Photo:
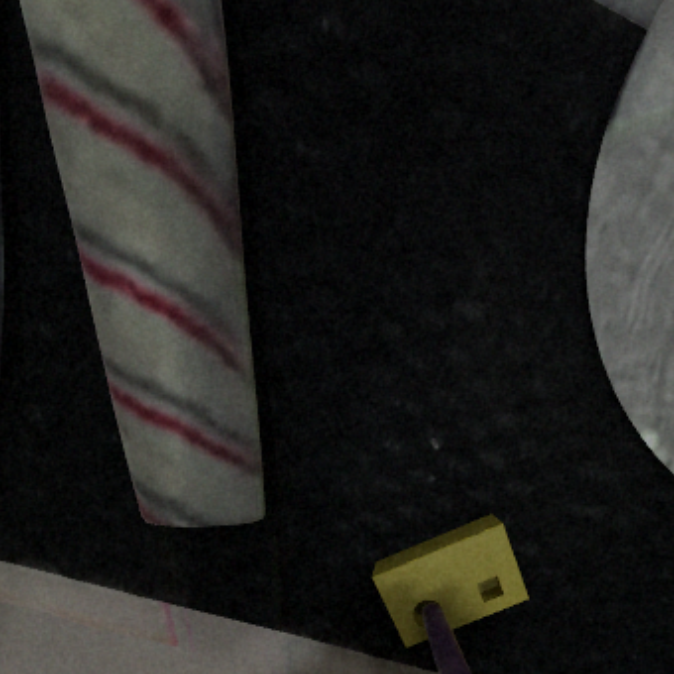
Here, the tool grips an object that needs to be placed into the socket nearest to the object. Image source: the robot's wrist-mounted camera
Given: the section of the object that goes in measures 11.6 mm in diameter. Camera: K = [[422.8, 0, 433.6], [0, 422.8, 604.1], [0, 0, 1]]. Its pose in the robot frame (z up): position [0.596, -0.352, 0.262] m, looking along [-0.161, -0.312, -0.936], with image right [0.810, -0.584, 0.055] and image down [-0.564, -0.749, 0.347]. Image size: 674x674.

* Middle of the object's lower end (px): (431, 611)
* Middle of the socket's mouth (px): (428, 614)
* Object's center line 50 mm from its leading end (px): (446, 654)
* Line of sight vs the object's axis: 22°
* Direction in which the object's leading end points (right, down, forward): [-0.12, -0.34, 0.93]

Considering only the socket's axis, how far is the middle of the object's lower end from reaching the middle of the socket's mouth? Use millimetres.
Hard to tell from this far: about 0 to 19 mm. A closer look would help.
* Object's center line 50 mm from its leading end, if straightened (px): (438, 655)
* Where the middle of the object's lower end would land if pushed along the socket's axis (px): (431, 610)

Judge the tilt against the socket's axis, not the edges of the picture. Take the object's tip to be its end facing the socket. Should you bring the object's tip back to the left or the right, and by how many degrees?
The right, 4°

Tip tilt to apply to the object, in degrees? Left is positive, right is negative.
-4°

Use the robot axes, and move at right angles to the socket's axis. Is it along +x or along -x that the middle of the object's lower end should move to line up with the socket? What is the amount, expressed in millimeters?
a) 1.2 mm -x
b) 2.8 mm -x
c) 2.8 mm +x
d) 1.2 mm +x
b

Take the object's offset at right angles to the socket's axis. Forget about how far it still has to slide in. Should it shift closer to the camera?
No

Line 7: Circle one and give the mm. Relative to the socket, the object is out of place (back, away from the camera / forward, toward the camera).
Forward, toward the camera, 2.1 mm

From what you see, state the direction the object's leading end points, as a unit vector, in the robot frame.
[-0.06, 0.03, -1.00]

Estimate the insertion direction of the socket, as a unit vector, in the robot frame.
[0.00, 0.00, -1.00]
